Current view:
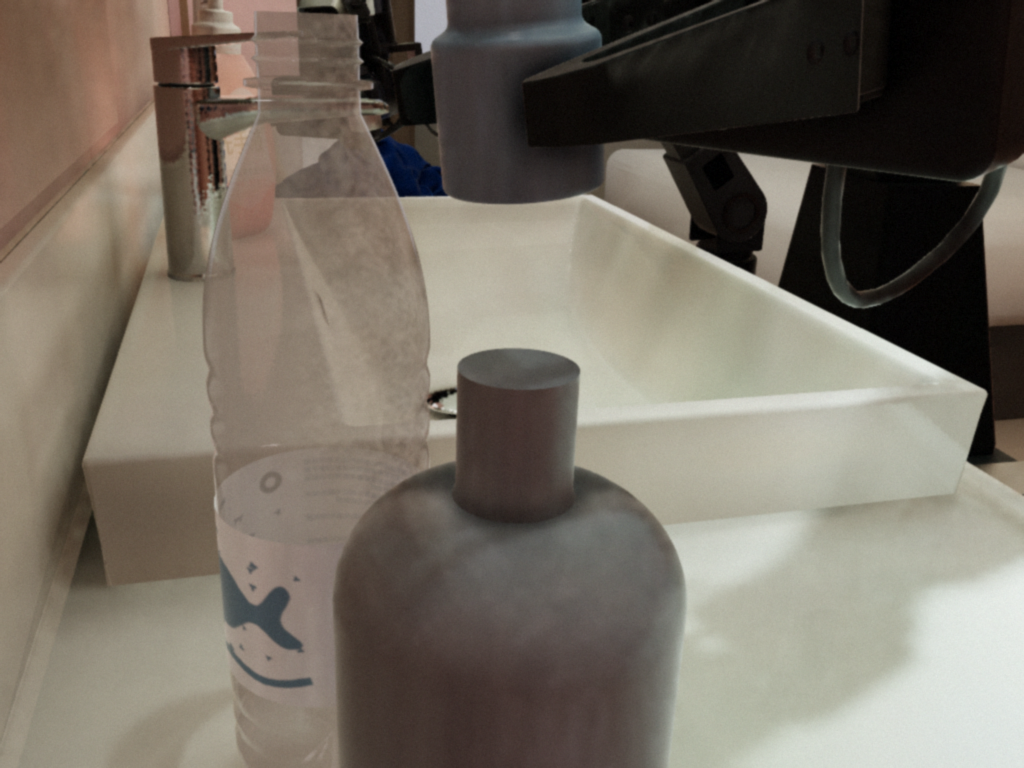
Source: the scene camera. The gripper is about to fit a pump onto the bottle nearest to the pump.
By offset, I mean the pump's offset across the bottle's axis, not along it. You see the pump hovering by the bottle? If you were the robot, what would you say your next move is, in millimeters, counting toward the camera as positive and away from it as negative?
+3.9 mm

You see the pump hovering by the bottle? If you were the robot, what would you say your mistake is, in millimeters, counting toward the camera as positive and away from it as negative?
-3.9 mm

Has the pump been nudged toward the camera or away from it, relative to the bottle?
Away from it

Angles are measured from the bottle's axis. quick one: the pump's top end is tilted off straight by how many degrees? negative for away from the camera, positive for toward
+3.3°

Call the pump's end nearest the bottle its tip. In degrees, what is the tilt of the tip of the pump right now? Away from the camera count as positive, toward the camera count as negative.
+3.3°

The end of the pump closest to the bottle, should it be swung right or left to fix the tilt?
It should be swung left.
